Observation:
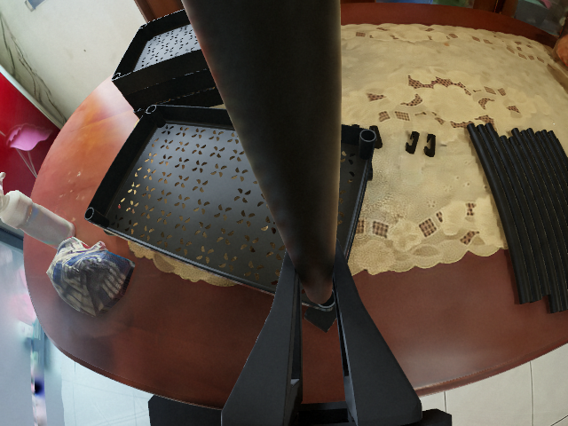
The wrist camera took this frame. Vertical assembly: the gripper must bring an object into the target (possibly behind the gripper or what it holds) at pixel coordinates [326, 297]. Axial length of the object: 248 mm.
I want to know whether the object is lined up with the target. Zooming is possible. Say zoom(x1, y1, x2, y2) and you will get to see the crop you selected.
zoom(270, 260, 370, 360)
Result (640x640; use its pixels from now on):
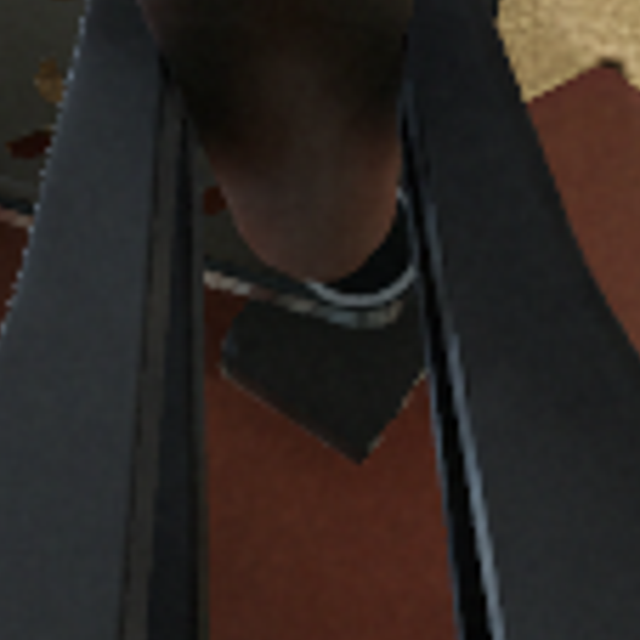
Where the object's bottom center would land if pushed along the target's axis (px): [327, 257]
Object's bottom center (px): [318, 223]
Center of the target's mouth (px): [359, 239]
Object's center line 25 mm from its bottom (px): [312, 184]
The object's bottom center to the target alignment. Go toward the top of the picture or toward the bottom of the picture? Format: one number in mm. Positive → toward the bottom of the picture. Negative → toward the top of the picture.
-2
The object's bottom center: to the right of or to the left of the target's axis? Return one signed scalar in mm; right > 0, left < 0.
-4
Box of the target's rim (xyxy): [304, 186, 414, 293]
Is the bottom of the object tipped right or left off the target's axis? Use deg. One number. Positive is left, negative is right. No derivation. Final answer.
1
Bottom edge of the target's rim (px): [360, 294]
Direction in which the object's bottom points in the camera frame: [0.14, 0.42, 0.89]
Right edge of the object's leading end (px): [380, 220]
